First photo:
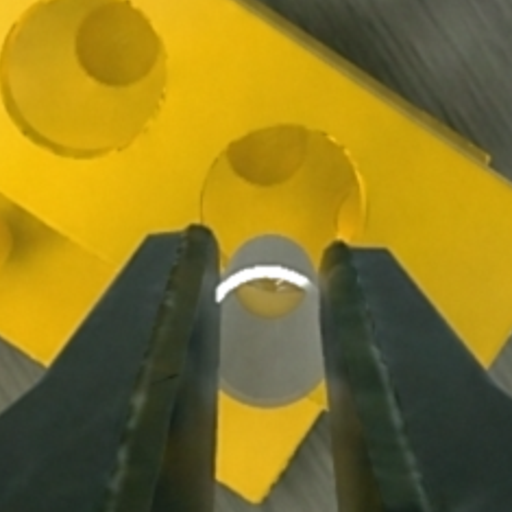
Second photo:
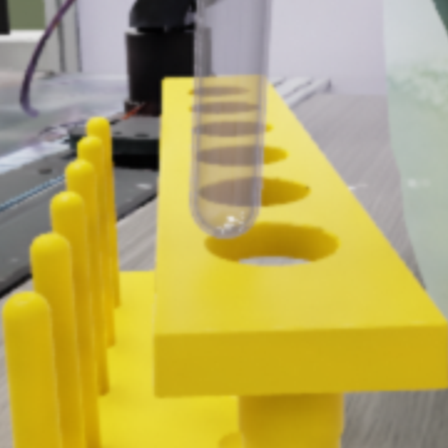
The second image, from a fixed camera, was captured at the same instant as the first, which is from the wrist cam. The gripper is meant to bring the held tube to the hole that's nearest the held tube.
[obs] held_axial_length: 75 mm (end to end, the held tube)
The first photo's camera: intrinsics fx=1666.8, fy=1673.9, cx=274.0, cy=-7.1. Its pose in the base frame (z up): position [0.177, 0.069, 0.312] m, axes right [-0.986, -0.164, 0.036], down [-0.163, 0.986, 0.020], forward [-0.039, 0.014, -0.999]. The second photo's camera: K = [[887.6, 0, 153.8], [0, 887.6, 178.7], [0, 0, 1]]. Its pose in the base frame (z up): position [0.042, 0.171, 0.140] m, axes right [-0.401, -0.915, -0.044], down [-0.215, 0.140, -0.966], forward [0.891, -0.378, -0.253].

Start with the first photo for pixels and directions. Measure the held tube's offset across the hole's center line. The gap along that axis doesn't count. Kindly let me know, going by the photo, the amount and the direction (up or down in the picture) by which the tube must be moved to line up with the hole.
Up, 9 mm

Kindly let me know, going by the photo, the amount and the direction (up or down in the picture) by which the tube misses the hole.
Down, 9 mm

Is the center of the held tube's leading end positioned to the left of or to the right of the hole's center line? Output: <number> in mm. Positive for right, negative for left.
-2

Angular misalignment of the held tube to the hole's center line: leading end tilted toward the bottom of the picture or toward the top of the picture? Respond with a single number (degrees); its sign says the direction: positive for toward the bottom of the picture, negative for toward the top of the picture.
6.8

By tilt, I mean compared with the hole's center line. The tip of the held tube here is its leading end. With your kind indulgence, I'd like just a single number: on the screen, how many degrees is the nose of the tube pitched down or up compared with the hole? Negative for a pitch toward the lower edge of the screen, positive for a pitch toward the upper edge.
-6.8°

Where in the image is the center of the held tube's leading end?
(270, 276)

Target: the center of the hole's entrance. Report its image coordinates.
(284, 208)

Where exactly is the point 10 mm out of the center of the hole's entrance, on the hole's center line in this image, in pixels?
(288, 219)

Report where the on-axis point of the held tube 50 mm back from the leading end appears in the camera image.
(268, 311)

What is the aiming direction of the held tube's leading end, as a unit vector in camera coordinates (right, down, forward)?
[0.00, 0.10, 1.00]

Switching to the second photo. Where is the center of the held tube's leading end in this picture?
(223, 237)

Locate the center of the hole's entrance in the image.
(271, 242)

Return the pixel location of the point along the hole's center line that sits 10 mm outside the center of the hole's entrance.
(271, 183)

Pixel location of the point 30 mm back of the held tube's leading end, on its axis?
(232, 50)

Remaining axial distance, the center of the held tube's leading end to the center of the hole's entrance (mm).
2 mm

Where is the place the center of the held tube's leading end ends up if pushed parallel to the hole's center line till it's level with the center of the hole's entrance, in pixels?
(223, 250)

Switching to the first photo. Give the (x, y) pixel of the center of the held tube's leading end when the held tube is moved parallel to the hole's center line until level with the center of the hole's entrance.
(270, 273)
